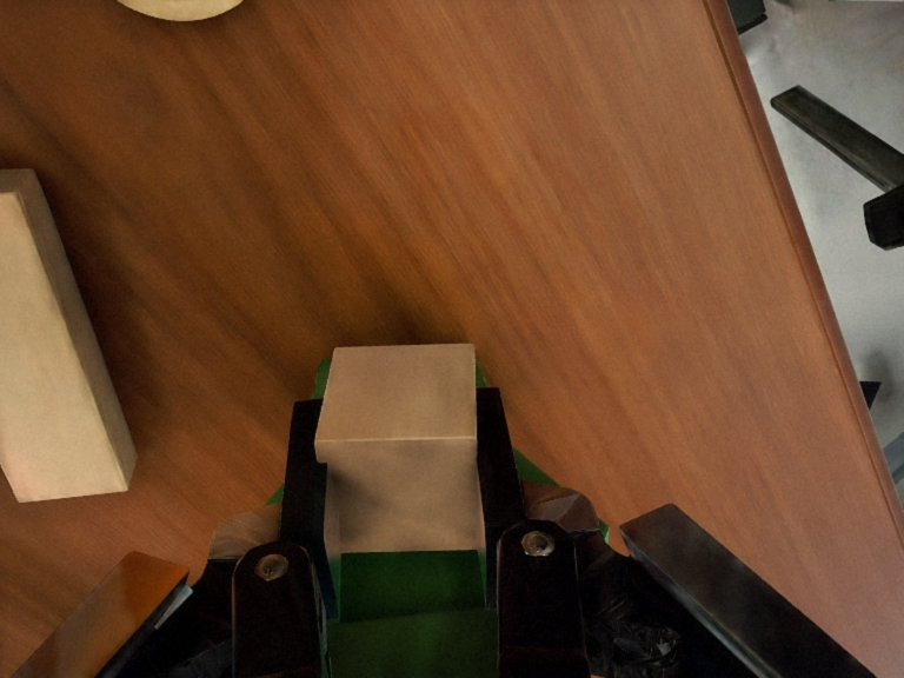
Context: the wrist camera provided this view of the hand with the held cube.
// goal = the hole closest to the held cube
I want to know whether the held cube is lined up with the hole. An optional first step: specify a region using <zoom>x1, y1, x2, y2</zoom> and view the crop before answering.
<zoom>250, 338, 590, 678</zoom>
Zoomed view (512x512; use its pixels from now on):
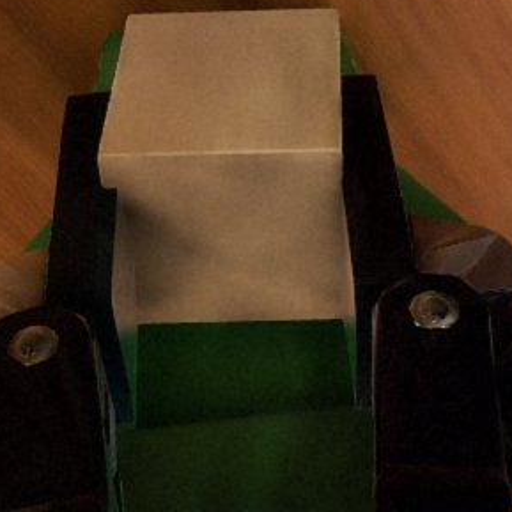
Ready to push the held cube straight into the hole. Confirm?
No. Twist the held cube 6 degrees counterclockwise, as seen from its tail end. Move the held cube 4 mm toward the camera. Then push it straight in.
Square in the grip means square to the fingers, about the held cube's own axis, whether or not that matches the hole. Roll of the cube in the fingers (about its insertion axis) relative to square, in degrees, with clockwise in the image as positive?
5°
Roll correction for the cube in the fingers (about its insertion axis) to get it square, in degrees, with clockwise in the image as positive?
-5°
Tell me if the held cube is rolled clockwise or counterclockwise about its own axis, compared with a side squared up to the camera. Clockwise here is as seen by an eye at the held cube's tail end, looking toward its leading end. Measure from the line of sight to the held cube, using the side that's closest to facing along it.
Clockwise
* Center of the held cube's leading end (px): (241, 241)
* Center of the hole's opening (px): (243, 314)
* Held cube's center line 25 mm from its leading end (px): (227, 97)
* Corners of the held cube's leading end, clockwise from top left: (150, 171), (342, 166), (346, 321), (125, 326)
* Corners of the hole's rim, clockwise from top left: (127, 239), (344, 215), (377, 402), (123, 431)
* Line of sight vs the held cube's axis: 45 degrees
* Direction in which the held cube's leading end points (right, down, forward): [0.04, 0.83, 0.56]
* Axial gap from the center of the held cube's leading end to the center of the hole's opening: 10 mm
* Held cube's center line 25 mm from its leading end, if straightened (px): (225, 99)
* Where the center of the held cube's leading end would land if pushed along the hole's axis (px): (247, 293)
